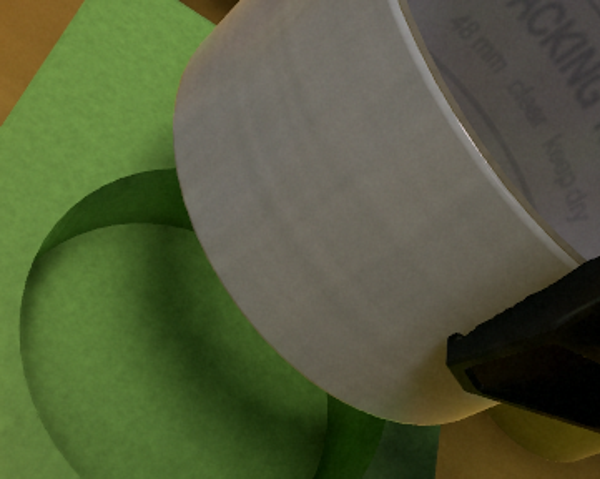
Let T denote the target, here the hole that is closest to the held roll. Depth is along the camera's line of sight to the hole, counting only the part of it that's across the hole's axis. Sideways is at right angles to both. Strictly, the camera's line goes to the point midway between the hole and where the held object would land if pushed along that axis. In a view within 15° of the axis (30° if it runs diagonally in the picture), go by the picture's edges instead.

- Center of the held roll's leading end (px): (377, 205)
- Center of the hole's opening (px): (231, 338)
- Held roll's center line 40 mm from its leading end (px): (553, 83)
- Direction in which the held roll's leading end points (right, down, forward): [-0.69, 0.43, 0.58]
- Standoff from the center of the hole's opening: 47.6 mm
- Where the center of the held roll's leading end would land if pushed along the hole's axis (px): (249, 308)
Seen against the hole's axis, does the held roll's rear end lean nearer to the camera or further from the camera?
Further
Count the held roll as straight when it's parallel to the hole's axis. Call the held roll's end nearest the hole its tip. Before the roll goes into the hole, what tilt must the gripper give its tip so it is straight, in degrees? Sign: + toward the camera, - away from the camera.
-4°
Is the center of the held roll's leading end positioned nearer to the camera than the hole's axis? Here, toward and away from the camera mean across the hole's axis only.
No
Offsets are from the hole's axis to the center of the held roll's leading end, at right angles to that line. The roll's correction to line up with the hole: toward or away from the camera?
Toward
